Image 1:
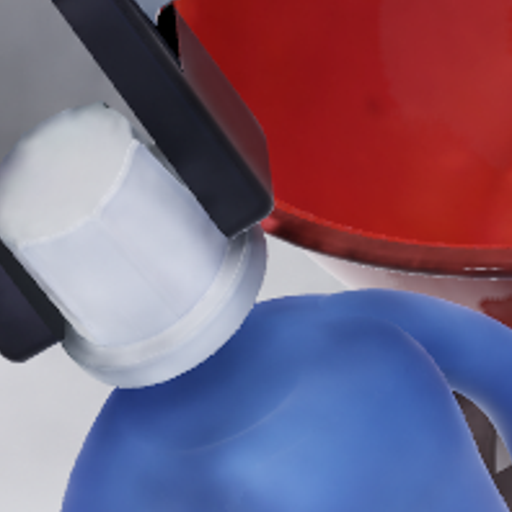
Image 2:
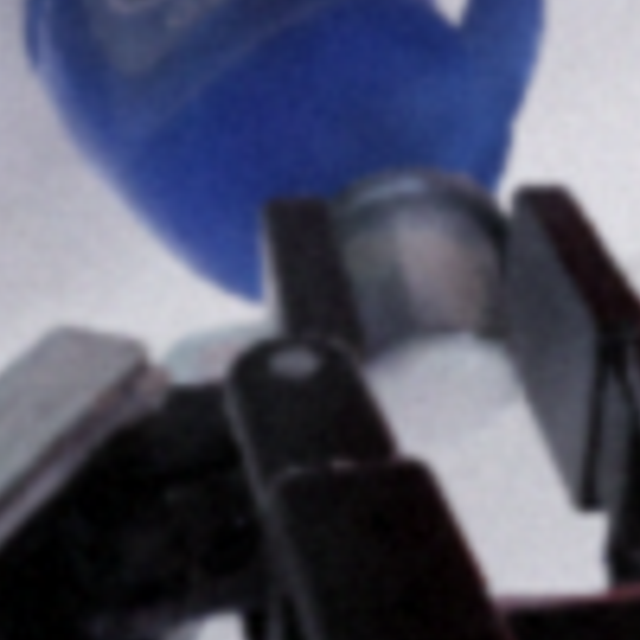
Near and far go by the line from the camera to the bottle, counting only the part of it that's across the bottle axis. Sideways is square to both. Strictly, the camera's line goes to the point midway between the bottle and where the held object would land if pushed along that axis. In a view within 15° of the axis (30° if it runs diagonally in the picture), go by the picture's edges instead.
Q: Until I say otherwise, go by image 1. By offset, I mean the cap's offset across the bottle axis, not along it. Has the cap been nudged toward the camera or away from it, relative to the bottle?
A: Away from it

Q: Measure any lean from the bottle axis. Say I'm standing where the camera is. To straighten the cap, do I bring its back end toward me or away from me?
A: Away

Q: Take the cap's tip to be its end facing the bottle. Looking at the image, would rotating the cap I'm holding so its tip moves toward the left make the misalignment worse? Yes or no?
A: No

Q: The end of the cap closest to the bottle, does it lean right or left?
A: It leans right.
